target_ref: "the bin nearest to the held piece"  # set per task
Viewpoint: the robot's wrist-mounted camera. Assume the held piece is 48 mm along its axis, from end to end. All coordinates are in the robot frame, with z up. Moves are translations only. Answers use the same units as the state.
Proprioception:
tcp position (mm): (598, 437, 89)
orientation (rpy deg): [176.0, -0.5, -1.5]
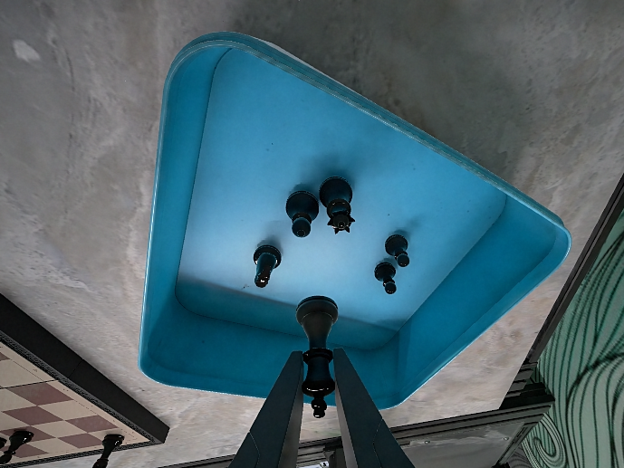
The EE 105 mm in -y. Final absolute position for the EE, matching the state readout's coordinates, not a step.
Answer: (598, 332, 89)
